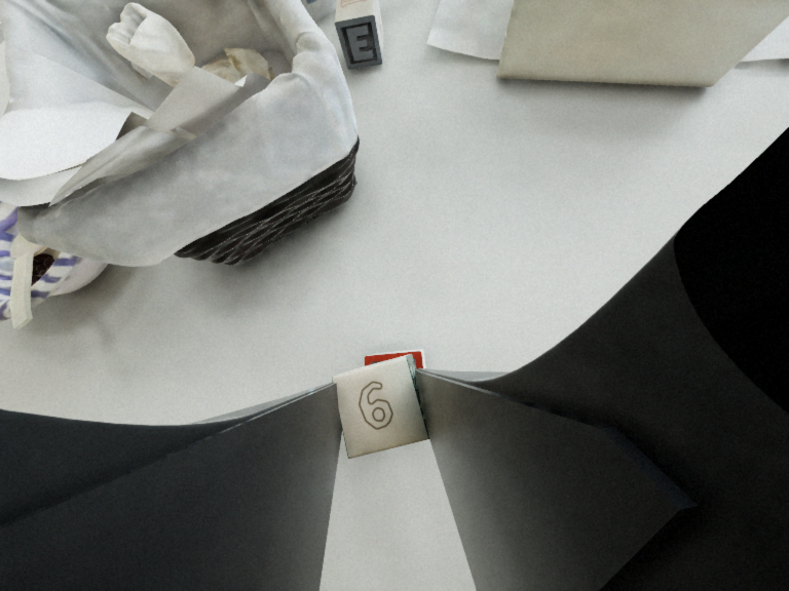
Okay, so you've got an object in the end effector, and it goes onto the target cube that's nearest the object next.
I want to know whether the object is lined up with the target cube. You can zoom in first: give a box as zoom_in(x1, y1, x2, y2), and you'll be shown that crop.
zoom_in(330, 340, 460, 470)
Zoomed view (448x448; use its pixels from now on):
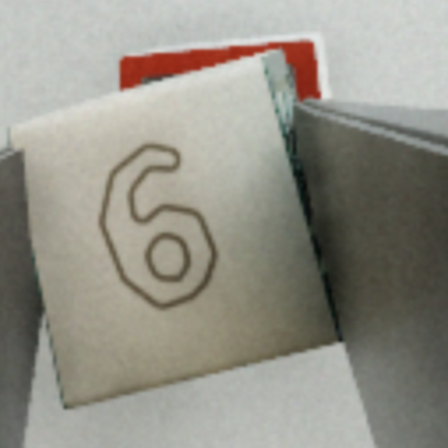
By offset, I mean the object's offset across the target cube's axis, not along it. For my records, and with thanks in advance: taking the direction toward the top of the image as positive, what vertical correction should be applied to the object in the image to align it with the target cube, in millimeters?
+3 mm
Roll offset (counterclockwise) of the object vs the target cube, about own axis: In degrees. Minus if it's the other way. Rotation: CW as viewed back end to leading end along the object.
10
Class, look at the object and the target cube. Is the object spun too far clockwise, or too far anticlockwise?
anticlockwise
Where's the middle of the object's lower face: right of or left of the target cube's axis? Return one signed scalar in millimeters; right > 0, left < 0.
-2
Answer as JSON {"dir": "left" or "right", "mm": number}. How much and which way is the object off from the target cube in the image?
{"dir": "left", "mm": 2}
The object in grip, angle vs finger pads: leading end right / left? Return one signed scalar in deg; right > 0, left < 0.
10
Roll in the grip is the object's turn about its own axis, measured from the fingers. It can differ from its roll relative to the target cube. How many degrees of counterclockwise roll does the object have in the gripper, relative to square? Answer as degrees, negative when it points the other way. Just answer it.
7
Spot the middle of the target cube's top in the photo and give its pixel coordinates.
(223, 152)
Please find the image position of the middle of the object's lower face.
(209, 178)
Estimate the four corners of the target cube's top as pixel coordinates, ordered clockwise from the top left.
(116, 55), (315, 37), (340, 256), (130, 268)
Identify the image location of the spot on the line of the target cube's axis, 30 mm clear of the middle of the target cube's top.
(182, 197)
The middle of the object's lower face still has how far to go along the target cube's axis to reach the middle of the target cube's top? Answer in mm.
Unclear when looking along the axis: about 0 to 13 mm. A look from the side would help.
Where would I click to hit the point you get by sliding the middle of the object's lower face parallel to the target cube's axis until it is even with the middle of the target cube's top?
(211, 176)
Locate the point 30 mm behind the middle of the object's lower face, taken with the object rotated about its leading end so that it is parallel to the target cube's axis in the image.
(163, 233)
